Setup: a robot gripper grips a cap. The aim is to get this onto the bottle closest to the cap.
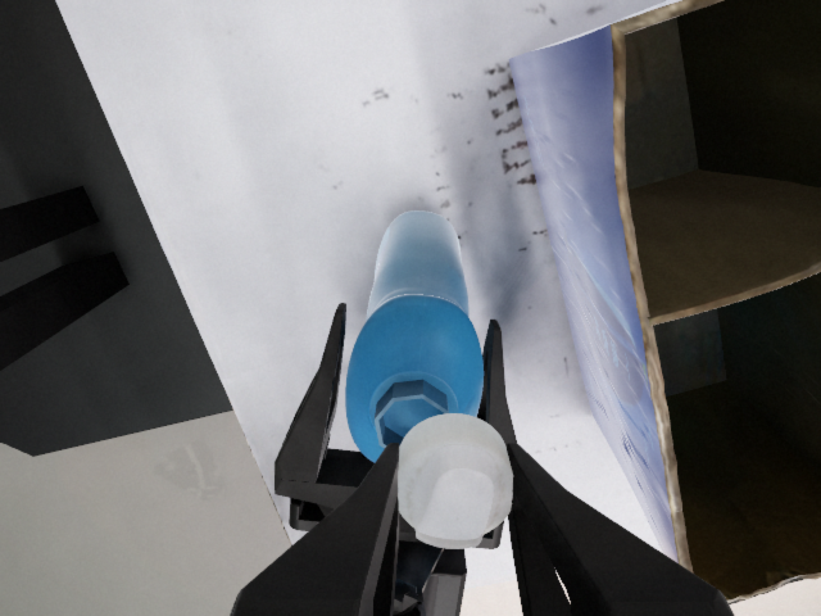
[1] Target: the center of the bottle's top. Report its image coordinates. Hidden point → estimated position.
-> (412, 428)

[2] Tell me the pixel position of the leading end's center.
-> (452, 460)

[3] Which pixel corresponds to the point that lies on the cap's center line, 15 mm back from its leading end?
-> (455, 496)

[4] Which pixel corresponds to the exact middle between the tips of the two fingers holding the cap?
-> (452, 461)

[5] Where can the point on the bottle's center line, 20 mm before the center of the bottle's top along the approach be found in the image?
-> (411, 465)

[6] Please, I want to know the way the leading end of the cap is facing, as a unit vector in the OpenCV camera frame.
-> [0.02, -0.38, 0.93]

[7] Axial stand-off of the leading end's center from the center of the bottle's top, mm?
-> 26.8 mm

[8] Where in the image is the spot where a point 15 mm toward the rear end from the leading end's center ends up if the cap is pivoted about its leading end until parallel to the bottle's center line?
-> (455, 495)

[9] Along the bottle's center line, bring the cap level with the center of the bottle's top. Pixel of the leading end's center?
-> (448, 410)

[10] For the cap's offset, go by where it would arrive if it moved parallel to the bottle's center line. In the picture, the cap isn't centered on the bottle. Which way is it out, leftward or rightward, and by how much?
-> Rightward, 12.0 mm

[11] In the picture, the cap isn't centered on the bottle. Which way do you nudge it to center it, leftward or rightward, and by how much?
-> Leftward, 12.0 mm

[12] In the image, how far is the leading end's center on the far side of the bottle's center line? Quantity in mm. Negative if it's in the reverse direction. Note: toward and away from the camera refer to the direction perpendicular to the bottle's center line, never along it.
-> -6.5

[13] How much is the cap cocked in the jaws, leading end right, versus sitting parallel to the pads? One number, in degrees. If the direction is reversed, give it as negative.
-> 0

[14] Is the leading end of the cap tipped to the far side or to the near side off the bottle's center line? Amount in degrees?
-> 1° to the near side

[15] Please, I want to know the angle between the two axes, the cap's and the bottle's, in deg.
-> 1
